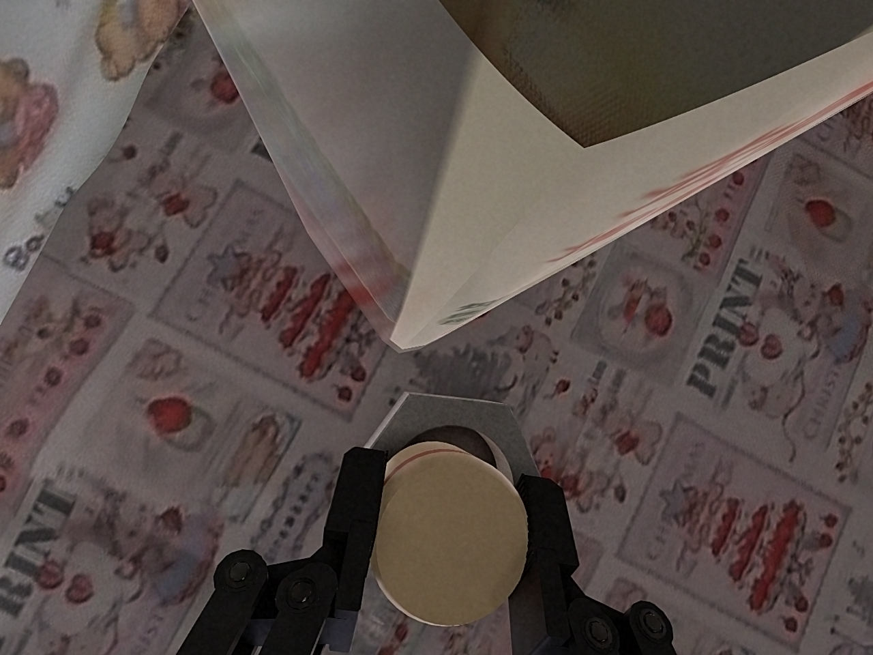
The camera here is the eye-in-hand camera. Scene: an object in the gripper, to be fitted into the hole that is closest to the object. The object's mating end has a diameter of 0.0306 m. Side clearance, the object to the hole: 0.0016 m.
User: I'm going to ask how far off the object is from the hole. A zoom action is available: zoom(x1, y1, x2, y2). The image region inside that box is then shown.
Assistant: zoom(300, 360, 590, 650)
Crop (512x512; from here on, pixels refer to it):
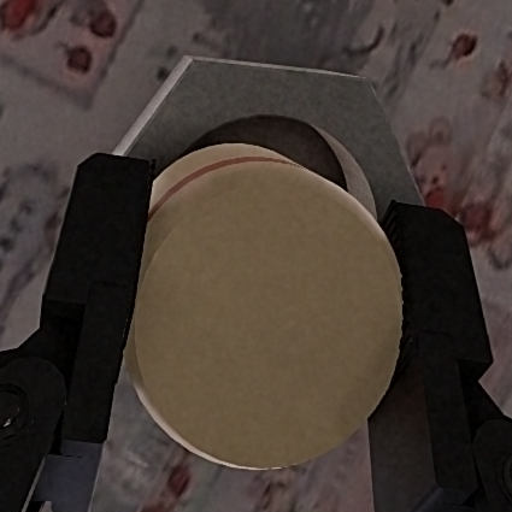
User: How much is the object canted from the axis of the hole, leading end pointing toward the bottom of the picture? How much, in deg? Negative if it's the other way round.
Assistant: 1
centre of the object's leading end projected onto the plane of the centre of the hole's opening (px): (229, 241)
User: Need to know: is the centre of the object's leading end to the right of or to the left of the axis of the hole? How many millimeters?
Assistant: left, 5.5 mm
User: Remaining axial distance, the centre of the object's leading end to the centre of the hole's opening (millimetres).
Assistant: Unclear when looking along the axis: about 0 to 10 mm. A side view would settle it.
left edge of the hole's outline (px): (151, 232)
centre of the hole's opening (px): (266, 230)
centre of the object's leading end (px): (233, 252)
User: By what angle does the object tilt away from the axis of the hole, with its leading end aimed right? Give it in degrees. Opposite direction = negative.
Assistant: -1
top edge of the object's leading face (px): (233, 142)
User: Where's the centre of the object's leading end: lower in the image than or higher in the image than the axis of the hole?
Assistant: lower
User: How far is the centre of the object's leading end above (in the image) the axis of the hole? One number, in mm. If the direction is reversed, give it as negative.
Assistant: -1.5
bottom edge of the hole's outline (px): (266, 350)
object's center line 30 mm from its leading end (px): (267, 319)
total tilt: 2°
